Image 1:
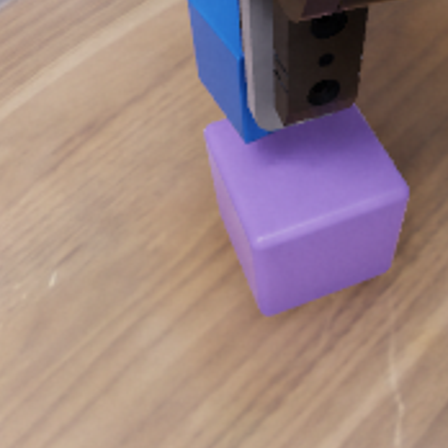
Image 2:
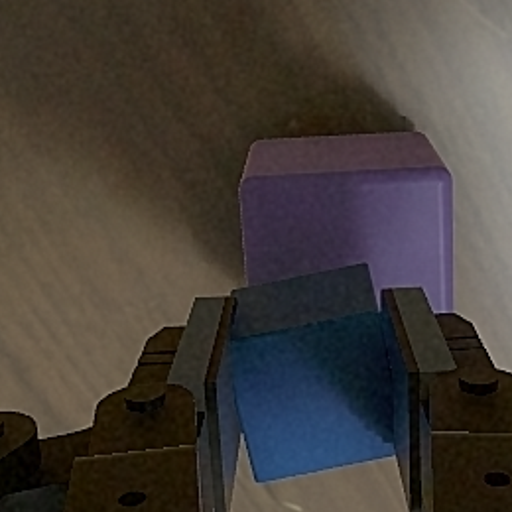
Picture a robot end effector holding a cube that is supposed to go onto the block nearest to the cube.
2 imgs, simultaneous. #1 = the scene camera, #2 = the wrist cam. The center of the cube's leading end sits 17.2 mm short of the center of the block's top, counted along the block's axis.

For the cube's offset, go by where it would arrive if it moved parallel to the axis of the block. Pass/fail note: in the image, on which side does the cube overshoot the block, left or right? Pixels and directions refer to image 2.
Left
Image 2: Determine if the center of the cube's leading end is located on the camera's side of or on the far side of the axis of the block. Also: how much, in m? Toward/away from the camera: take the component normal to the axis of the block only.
0.0052 m to the far side
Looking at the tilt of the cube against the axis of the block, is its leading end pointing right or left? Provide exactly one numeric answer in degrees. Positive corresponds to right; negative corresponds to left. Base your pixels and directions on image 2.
-1
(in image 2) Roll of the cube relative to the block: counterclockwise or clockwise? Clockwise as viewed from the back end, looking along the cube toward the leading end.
Counterclockwise
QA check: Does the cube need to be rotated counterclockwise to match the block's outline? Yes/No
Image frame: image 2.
No
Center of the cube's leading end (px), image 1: (268, 90)
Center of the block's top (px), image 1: (302, 154)
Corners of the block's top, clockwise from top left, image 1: (202, 122), (342, 81), (412, 189), (254, 245)
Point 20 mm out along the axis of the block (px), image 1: (302, 96)
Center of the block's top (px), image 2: (350, 276)
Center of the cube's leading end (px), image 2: (312, 338)
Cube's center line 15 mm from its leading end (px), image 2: (314, 373)
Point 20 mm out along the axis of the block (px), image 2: (355, 314)
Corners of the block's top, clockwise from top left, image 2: (239, 182), (451, 171), (453, 364), (255, 376)
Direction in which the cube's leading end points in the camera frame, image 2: [-0.04, -0.28, 0.96]
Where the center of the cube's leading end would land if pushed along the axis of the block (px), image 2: (312, 304)
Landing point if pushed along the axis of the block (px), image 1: (271, 138)
